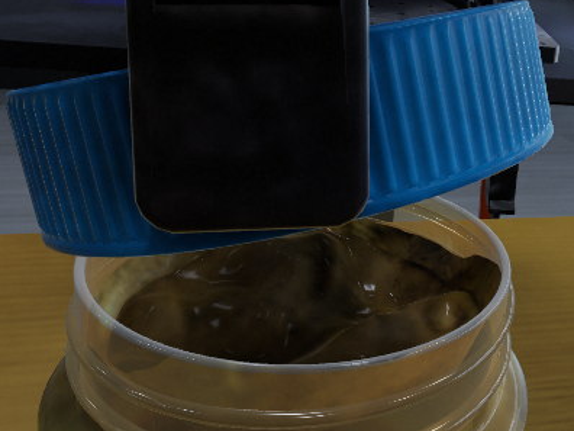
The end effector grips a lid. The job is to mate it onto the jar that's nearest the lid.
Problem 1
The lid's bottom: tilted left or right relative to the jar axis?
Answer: Right

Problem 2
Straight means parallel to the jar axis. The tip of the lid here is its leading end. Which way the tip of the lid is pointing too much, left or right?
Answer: It points too much to the right.

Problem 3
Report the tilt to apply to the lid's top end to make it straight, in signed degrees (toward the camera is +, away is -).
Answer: +11°

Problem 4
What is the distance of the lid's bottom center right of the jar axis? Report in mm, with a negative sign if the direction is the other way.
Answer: 0.6

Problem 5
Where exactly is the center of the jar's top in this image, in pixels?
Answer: [307, 245]

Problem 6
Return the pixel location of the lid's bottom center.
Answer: [314, 169]

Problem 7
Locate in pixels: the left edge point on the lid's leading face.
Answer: [57, 223]

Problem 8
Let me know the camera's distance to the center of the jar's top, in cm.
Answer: 12.1 cm

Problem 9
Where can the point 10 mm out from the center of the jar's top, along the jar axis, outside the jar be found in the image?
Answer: [309, 185]

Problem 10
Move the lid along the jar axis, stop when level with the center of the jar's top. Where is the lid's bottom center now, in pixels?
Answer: [310, 243]

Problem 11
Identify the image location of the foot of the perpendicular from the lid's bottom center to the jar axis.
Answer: [310, 171]
